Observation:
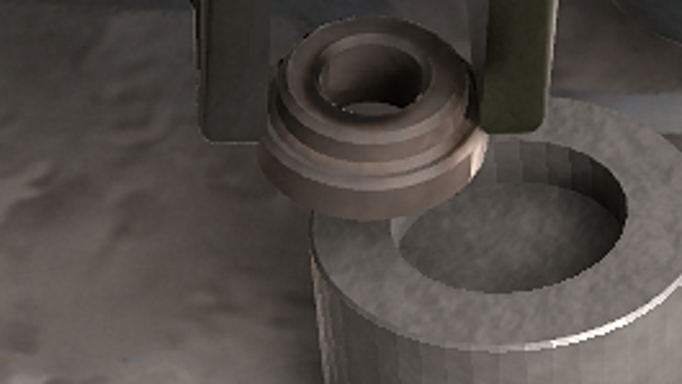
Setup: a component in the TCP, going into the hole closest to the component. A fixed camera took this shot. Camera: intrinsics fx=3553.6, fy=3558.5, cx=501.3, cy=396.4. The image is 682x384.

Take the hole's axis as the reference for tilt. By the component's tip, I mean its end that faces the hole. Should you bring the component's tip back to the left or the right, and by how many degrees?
The right, 5°

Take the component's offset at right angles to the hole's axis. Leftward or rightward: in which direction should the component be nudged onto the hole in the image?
Rightward

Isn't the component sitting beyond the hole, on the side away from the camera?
Yes

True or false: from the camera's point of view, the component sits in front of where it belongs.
False

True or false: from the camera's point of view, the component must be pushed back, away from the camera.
False

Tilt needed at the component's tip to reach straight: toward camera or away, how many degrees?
Toward, 6°
